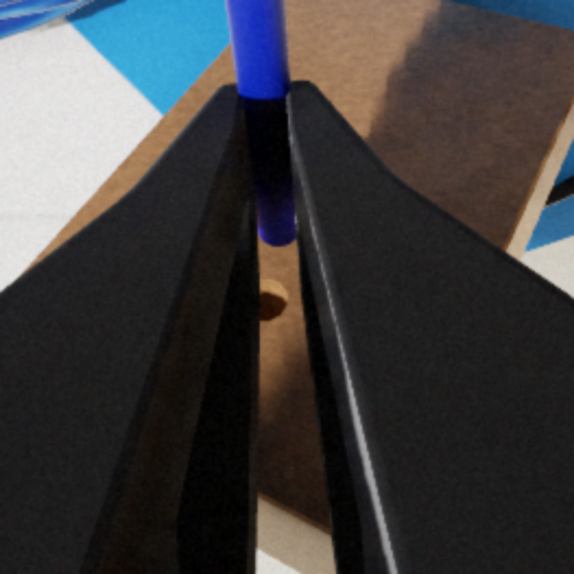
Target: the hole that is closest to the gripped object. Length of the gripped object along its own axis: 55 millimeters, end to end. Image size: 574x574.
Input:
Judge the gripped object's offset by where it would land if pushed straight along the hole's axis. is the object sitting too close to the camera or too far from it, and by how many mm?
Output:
too far from the camera, 1.5 mm
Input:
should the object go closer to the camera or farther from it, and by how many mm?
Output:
closer to the camera, 1.5 mm
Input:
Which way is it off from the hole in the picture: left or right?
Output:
Right
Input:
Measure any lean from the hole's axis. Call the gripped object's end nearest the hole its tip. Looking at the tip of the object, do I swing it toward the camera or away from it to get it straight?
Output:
Toward
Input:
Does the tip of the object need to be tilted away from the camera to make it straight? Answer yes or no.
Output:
no
